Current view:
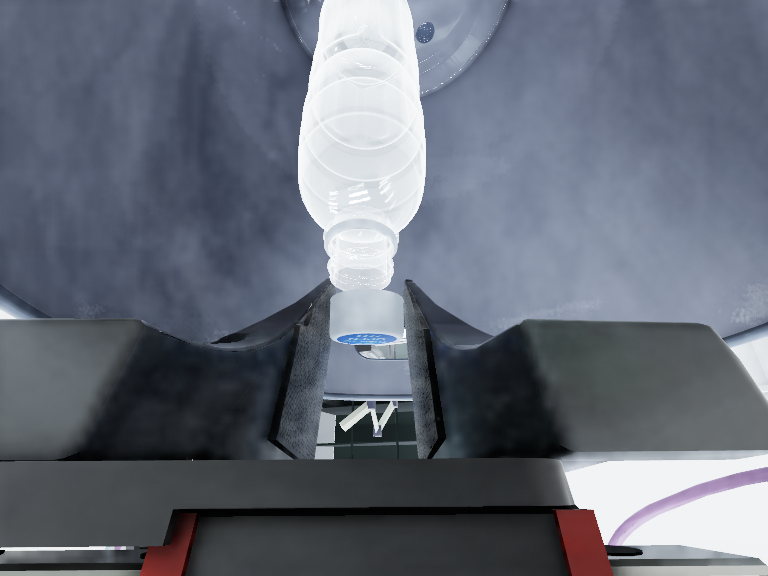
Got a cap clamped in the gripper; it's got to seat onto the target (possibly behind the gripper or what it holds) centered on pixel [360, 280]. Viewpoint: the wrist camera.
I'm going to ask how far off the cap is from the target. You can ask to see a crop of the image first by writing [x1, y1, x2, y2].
[290, 230, 420, 360]
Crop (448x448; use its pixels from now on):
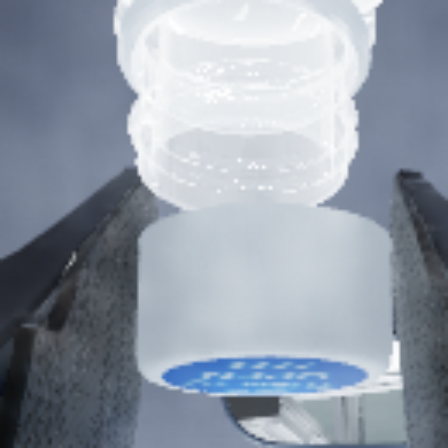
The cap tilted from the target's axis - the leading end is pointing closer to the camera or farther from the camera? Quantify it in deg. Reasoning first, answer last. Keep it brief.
Leading end at [265, 244]
10 mm back along its center line: [265, 323]
If it were straight, that would be at [265, 320]
The difference has a component of 4.6 px farther from the camera
At about 3.15 px/mm, that's 4.6 / 3.15 = 1.5 mm
Its rear end leans asin(1.5 / 10) = 9° that way, so its leading end points closer to the camera
=> 9 degrees closer
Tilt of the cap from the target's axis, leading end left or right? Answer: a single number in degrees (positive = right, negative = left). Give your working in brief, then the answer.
Leading end at [265, 244]
10 mm back along its center line: [265, 323]
If it were straight, that would be at [265, 320]
The difference has a component of 0.3 px right
At about 8.36 px/mm, that's 0.3 / 8.36 = 0.0 mm
Its rear end leans asin(0.0 / 10) = 0° that way
=> 0
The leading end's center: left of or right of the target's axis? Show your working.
Leading end at [265, 244], target at [242, 173]
Gap along the axis ≈ 4.9 mm
Pushed straight on, it lands at [265, 209]
Its miss has a component of 23.3 px right
Scale that way ≈ 8.23 px/mm
Offset = 23.3 / 8.23 = 2.8 mm
=> Right
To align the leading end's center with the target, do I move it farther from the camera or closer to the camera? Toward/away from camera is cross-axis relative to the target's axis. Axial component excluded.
Closer
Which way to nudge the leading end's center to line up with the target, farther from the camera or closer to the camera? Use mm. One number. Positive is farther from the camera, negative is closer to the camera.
-9.1
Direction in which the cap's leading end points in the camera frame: [-0.02, -0.94, 0.34]
